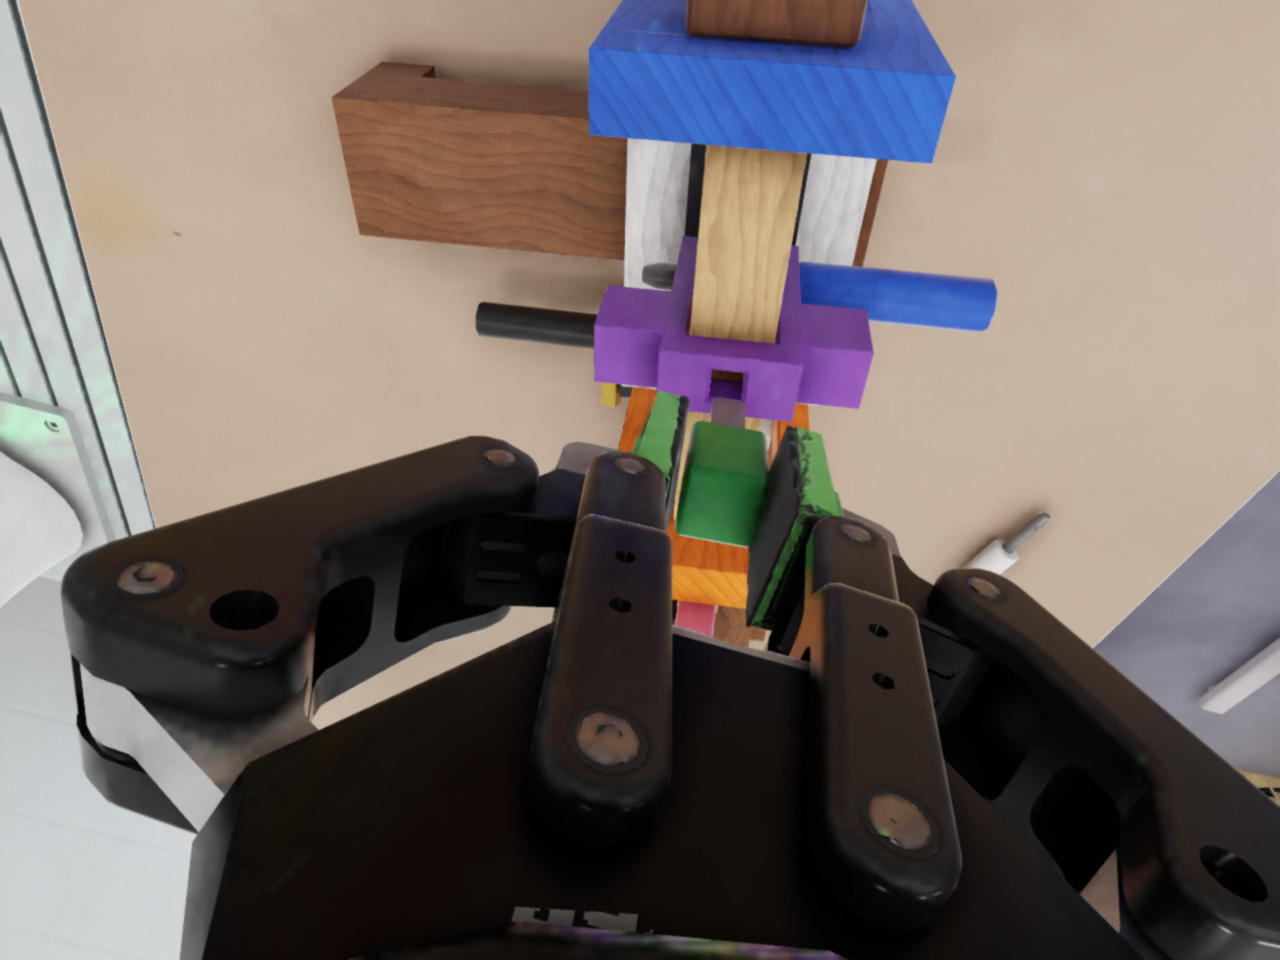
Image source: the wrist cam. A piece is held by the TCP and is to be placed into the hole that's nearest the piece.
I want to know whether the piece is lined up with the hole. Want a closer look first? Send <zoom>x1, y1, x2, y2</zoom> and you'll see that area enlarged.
<zoom>670, 340, 850, 520</zoom>
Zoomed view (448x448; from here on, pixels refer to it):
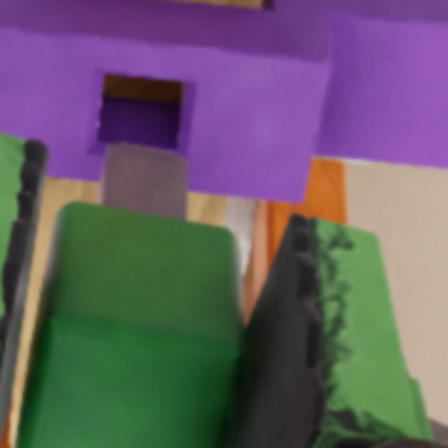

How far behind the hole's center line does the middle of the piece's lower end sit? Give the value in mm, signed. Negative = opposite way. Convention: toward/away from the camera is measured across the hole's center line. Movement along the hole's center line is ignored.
0.5

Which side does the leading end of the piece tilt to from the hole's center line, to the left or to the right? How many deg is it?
left, 1 degree

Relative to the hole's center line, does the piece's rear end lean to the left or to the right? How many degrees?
right, 1 degree

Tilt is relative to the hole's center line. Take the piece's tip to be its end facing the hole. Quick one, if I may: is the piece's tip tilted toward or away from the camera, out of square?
Away

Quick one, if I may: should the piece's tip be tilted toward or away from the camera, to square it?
Toward

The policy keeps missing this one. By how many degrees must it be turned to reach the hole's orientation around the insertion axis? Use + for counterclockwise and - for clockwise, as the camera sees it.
4°

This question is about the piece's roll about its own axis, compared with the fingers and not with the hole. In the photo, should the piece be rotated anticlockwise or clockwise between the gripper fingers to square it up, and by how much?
It should be rotated 6° clockwise between the fingers.

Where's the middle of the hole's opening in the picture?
(140, 117)

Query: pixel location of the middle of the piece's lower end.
(141, 169)

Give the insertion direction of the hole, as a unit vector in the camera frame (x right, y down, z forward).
[0.13, -0.65, 0.75]

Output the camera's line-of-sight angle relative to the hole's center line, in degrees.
34 degrees

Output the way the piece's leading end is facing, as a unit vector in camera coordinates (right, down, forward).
[0.12, -0.46, 0.88]

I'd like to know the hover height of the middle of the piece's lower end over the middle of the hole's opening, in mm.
8.3 mm

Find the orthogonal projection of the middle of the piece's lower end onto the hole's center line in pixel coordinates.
(136, 165)

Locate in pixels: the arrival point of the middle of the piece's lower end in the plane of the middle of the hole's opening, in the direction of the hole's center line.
(145, 121)
